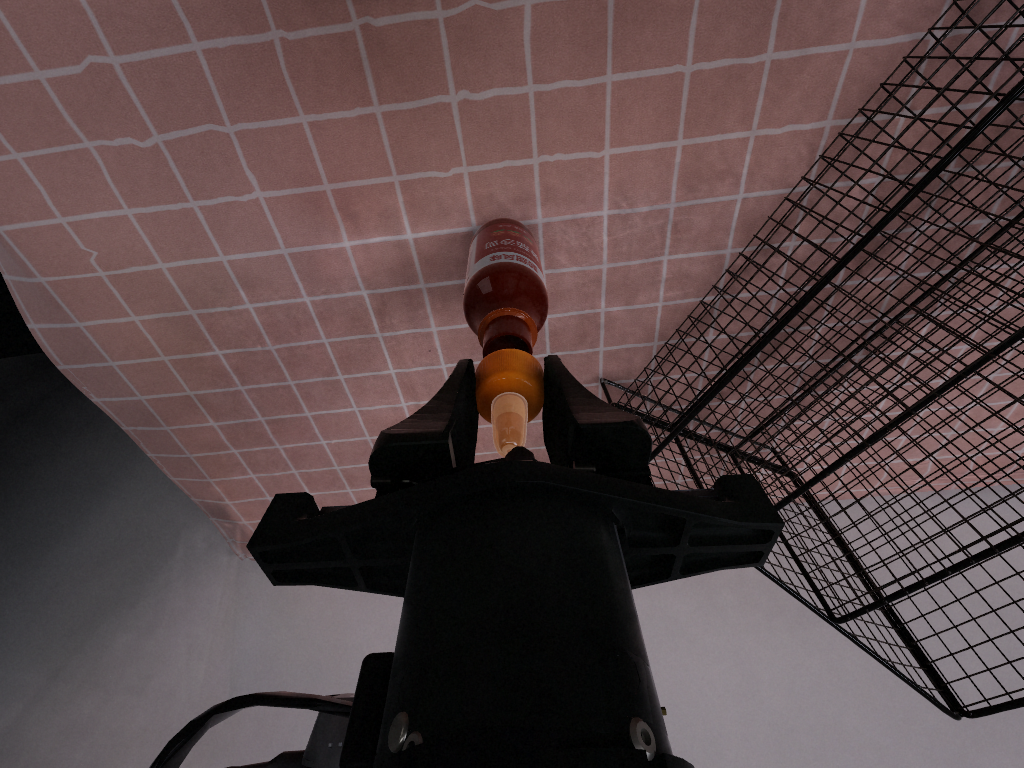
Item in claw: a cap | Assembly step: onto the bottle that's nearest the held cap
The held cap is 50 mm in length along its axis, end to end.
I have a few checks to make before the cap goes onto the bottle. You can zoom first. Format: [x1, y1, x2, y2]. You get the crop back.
[390, 280, 600, 490]
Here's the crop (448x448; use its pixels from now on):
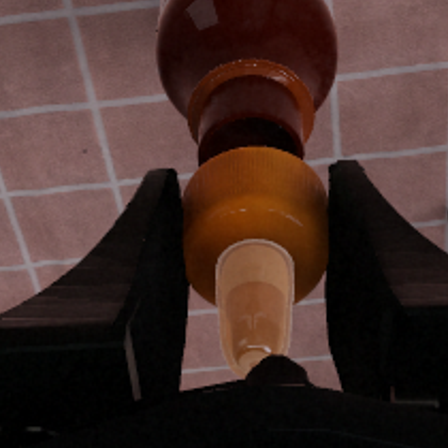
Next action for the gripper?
Tilt the cap's rear end 3° to the far side, pivoting on its leading end. Shift the cap 3 mm to the near side. Then guide it straight on.
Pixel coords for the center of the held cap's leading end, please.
x=254, y=208
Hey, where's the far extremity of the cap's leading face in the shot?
x=256, y=267
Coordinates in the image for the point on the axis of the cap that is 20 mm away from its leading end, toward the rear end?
x=256, y=265
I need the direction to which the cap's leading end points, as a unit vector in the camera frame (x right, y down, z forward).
[-0.03, -0.57, 0.82]
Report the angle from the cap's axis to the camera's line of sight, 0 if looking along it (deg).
34
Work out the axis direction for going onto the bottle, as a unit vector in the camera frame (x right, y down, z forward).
[-0.03, -0.61, 0.79]
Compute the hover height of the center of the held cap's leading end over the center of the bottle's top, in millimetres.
16
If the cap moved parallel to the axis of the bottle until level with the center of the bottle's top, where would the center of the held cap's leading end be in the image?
x=253, y=168
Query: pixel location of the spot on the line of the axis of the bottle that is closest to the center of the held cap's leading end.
x=252, y=198
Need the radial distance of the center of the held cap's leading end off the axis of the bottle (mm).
3
